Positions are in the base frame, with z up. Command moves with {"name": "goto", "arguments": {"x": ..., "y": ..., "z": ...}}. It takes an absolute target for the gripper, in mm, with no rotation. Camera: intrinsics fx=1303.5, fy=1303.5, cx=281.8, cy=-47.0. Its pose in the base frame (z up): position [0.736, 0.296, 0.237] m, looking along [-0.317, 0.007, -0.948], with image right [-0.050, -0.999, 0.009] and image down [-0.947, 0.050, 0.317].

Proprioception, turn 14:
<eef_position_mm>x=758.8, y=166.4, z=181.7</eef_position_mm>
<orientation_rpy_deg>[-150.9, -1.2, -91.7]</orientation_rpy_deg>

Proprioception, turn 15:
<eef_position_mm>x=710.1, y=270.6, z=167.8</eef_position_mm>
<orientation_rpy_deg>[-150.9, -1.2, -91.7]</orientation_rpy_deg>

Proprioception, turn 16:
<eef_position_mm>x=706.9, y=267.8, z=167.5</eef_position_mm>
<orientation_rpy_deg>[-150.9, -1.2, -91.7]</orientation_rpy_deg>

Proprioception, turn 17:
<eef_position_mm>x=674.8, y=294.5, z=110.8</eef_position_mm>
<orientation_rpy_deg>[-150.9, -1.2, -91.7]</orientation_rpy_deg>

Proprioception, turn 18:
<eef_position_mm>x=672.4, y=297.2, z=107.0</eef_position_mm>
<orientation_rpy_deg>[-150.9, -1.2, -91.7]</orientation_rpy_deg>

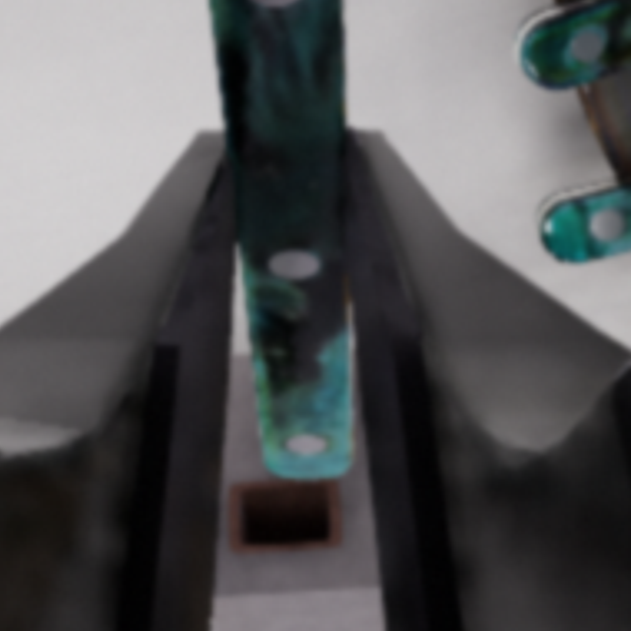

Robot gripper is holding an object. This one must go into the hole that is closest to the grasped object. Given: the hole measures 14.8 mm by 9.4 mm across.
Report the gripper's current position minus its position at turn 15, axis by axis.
x=-37.7, y=26.6, z=-60.8
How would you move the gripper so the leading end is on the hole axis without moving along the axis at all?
{"name": "goto", "arguments": {"x": 673.1, "y": 301.9, "z": 105.5}}
